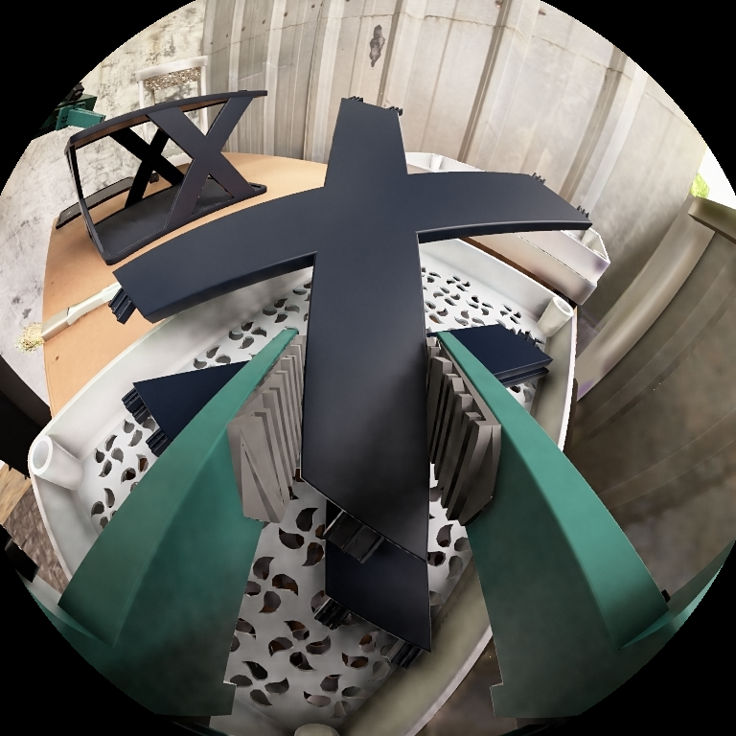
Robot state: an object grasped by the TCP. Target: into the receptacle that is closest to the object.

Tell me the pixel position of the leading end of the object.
[366, 220]

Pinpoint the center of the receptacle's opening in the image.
[370, 357]

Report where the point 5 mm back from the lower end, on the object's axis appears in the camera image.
[366, 210]

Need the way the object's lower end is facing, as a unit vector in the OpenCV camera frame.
[-0.03, 0.24, 0.97]

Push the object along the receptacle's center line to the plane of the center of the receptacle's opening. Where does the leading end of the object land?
[354, 307]

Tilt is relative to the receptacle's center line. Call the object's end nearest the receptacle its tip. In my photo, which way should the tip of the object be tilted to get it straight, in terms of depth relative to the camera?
Toward the camera

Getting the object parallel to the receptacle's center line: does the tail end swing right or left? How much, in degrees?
right, 3°

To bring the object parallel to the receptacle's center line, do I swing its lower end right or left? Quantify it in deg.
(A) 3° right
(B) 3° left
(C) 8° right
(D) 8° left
B

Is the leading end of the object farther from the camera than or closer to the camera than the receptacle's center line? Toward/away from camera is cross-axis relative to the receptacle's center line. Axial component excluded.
farther

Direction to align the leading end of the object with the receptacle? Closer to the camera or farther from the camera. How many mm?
closer, 28.0 mm

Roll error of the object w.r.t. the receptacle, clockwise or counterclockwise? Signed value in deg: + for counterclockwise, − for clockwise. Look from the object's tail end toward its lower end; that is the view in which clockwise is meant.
0

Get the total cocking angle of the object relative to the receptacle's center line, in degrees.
25°
